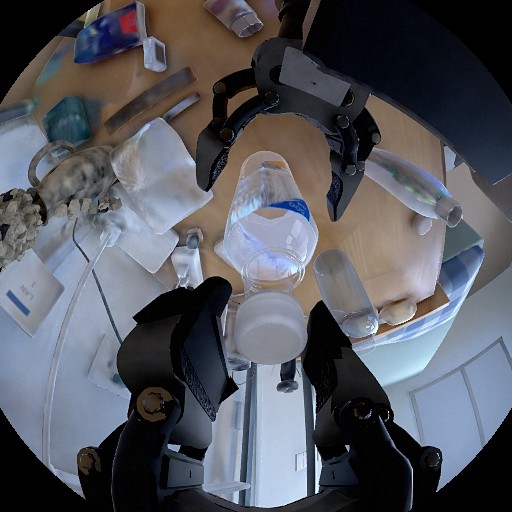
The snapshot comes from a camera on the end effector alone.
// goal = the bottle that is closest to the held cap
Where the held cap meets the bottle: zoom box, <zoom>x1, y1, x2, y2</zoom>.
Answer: <zoom>230, 260, 340, 370</zoom>
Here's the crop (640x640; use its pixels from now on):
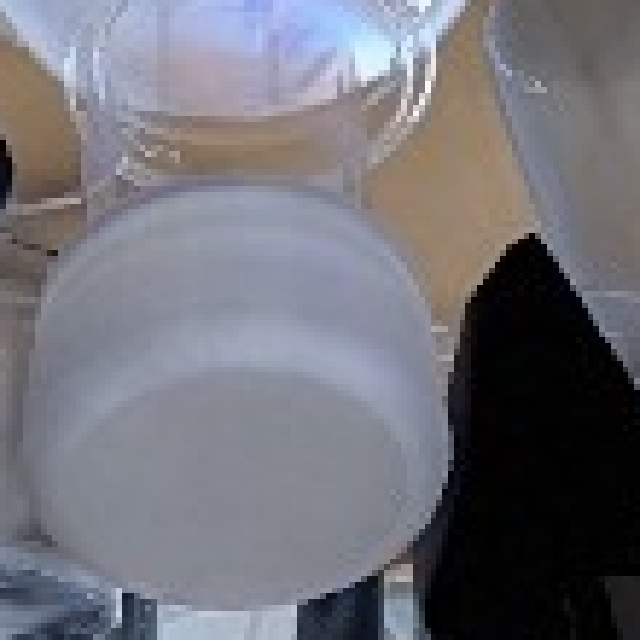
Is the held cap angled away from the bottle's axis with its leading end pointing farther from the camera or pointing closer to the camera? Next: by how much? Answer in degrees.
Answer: 14.7 degrees farther
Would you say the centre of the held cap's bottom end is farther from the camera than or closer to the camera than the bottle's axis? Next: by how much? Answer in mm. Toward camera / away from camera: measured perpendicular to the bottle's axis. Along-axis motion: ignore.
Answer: 2.5 mm farther
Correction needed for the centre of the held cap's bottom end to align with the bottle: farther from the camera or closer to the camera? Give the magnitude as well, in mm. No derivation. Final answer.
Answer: 2.5 mm closer
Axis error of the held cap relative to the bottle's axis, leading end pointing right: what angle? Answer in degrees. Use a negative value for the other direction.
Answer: 0.2
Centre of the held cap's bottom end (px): [232, 328]
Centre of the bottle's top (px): [228, 210]
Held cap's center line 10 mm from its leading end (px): [234, 419]
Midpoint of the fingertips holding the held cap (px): [230, 323]
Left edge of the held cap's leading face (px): [39, 332]
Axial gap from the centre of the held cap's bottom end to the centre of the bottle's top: 9.9 mm
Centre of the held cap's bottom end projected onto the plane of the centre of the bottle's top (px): [228, 230]
